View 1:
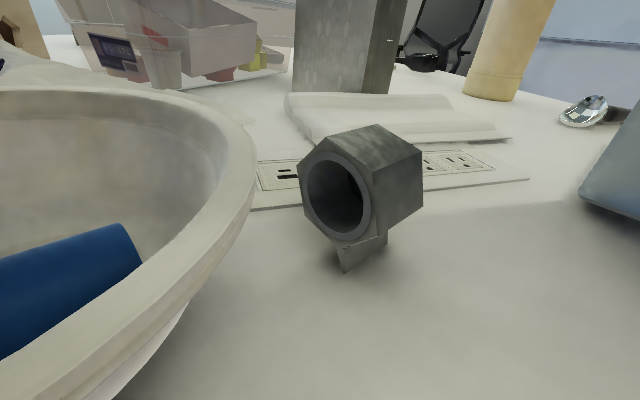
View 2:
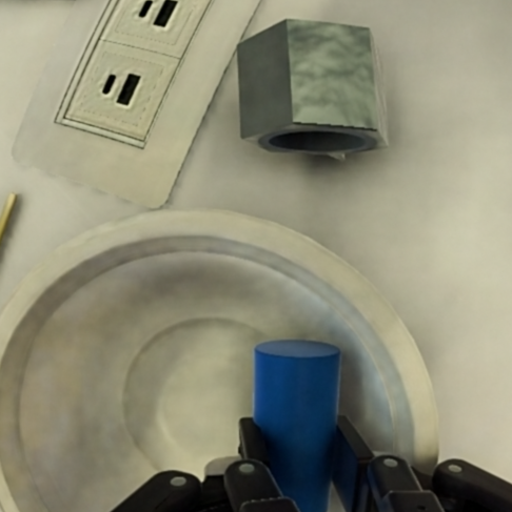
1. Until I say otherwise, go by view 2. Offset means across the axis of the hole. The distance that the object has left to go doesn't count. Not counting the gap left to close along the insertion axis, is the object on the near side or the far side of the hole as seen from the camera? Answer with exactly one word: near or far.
far

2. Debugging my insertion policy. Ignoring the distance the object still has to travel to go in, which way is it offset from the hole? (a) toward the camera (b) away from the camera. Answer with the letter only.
b

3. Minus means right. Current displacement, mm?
7 mm

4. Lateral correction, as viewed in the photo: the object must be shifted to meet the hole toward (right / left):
Right
